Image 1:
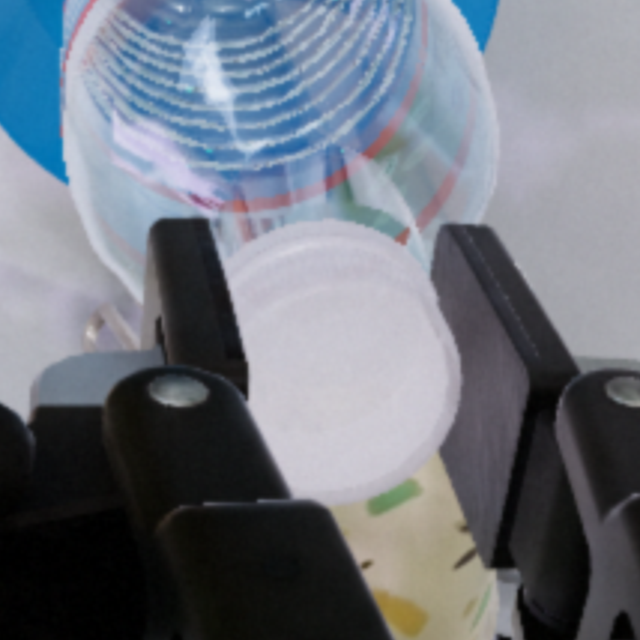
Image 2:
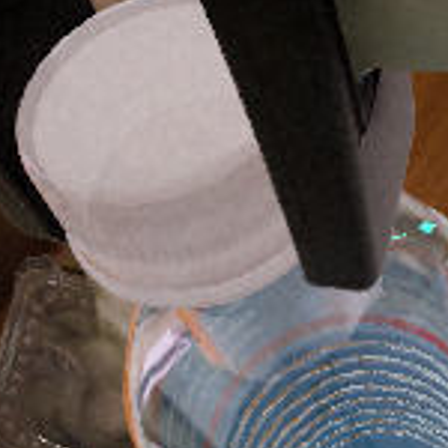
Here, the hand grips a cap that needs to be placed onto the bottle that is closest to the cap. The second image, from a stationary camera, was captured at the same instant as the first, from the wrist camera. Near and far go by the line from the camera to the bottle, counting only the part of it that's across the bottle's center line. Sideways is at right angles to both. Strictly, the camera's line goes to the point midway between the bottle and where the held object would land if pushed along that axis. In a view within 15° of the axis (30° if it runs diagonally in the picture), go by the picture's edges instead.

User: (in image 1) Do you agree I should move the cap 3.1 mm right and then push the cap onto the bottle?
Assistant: No. Swing the cap's back end 4° to the far side, pivoting on its leading end. Then make that move, and slide it straight on.
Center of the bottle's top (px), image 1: (332, 298)
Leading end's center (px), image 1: (316, 338)
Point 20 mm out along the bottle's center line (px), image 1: (362, 387)
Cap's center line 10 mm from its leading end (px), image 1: (330, 378)
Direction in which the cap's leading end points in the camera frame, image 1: [0.04, -0.30, 0.95]
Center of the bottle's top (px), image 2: (246, 212)
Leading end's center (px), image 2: (199, 184)
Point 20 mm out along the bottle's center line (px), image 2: (188, 89)
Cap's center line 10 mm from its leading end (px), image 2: (168, 116)
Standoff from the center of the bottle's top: 6.9 mm
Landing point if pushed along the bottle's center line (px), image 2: (218, 220)
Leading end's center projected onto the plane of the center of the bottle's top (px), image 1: (307, 309)
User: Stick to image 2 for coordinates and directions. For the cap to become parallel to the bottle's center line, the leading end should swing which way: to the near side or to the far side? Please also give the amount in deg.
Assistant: 3° to the far side
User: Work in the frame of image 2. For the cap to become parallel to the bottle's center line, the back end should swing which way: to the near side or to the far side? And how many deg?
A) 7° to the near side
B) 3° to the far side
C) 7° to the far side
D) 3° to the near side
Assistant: D
